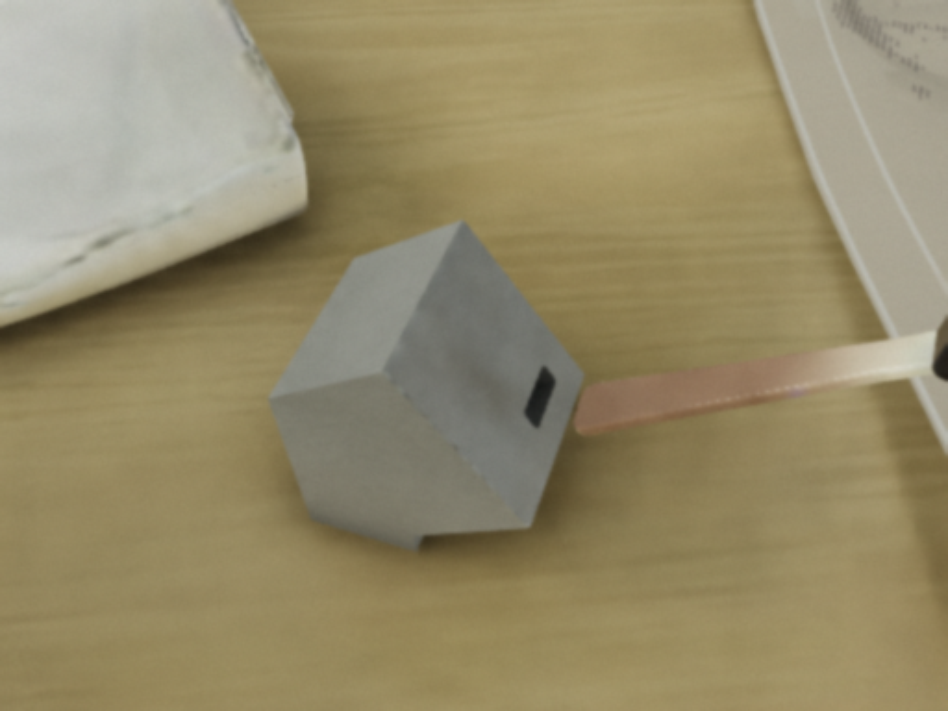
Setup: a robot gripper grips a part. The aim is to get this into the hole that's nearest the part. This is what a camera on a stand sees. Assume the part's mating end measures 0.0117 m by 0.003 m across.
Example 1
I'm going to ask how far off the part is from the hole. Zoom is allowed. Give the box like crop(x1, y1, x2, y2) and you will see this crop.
crop(390, 250, 780, 640)
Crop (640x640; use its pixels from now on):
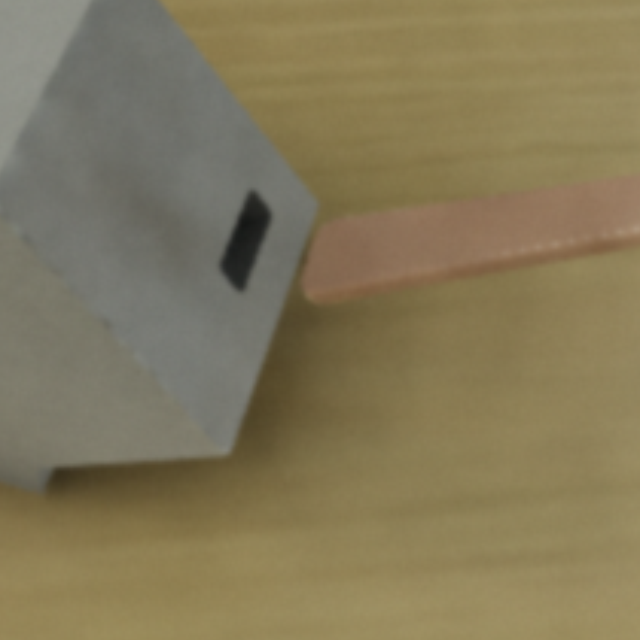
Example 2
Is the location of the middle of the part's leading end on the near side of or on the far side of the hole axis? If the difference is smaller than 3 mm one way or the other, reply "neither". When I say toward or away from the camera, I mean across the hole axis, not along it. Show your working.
Leading end at [311, 264], hole at [246, 240]
Gap along the axis ≈ 14.7 mm
Pushed straight in, it lands at [216, 279]
Its miss has a component of 35.9 px to the near side
Scale that way ≈ 4.6 px/mm
Offset = 35.9 / 4.6 = 7.8 mm
Answer: Near side
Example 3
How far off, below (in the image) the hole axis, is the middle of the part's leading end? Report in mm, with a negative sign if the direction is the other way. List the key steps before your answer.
Leading end at [311, 264], hole at [246, 240]
Gap along the axis ≈ 14.7 mm
Pushed straight in, it lands at [216, 279]
Its miss has a component of 33.8 px toward the bottom of the picture
Scale that way ≈ 7.68 px/mm
Offset = 33.8 / 7.68 = 4.4 mm
Answer: 4.4
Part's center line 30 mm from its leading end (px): [537, 226]
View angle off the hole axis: 54°
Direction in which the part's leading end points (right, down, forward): [-0.75, 0.18, 0.64]
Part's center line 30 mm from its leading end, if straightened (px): [537, 227]
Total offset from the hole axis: 9.0 mm
